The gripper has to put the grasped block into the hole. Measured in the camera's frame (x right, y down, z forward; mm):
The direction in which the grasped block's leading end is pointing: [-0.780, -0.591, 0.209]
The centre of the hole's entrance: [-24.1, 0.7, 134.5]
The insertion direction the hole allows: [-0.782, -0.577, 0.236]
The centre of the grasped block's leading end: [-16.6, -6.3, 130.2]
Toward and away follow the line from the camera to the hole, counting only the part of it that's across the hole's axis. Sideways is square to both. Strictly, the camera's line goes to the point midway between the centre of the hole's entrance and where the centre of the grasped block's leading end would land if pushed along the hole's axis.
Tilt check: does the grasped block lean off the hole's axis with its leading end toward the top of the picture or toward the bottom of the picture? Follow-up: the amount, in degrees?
up, 1°
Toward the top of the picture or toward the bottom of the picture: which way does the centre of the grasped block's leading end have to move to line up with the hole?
down
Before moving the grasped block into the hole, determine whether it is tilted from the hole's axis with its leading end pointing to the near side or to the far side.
near side
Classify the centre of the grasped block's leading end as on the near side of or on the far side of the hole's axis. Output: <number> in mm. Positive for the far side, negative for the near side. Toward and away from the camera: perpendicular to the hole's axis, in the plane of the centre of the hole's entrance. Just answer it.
-5
